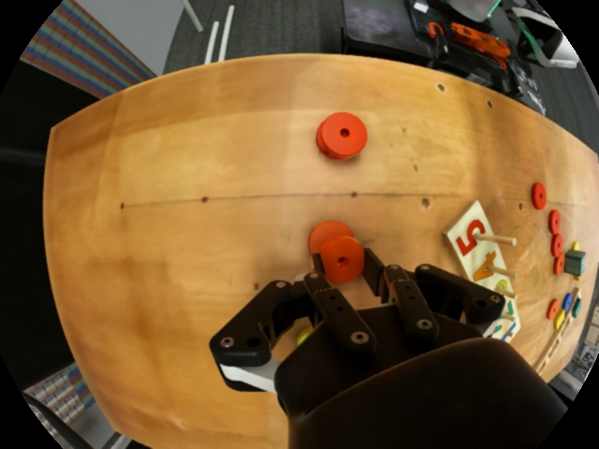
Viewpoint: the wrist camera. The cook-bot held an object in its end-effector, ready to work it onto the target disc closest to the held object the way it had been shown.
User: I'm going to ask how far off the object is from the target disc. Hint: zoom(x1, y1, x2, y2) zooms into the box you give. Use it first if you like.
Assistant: zoom(280, 200, 400, 320)
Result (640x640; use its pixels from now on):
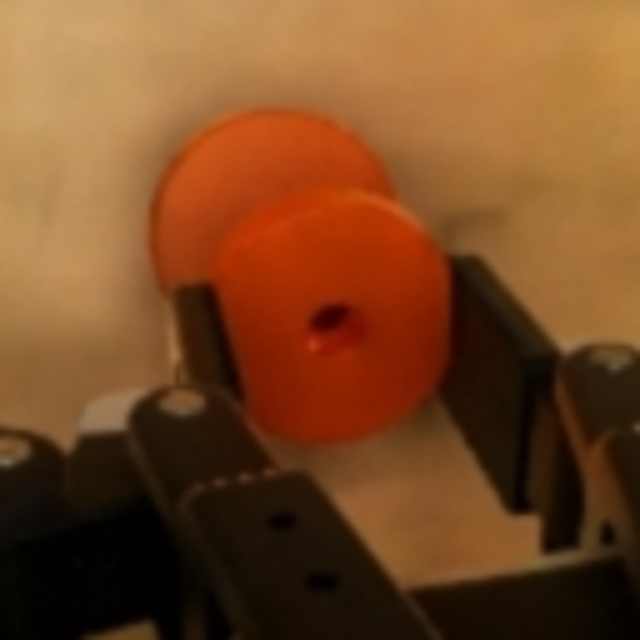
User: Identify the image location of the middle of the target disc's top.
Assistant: (278, 238)
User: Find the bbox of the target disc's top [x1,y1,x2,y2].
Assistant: [149, 109, 403, 362]
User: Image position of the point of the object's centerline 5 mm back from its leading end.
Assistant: (330, 319)
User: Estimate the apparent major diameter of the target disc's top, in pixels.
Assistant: 257 px
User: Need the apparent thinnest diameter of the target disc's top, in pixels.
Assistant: 247 px
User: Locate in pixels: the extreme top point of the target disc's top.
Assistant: (279, 108)
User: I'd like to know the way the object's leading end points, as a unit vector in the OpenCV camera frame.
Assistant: [-0.02, -0.20, 0.98]
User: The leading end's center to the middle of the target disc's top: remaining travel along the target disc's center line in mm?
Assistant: Unclear from nearly end-on: about 0 to 16 mm. A look from the side would settle it.
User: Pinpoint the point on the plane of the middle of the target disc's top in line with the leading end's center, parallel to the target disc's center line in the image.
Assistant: (317, 300)
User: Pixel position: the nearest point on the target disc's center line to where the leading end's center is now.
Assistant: (283, 243)
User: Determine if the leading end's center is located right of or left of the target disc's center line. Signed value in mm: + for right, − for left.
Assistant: 6.1
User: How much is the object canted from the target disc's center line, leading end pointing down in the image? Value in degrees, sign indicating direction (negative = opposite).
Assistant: -8
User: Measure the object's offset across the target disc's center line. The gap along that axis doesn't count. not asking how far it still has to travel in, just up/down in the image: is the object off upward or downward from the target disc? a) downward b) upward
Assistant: a
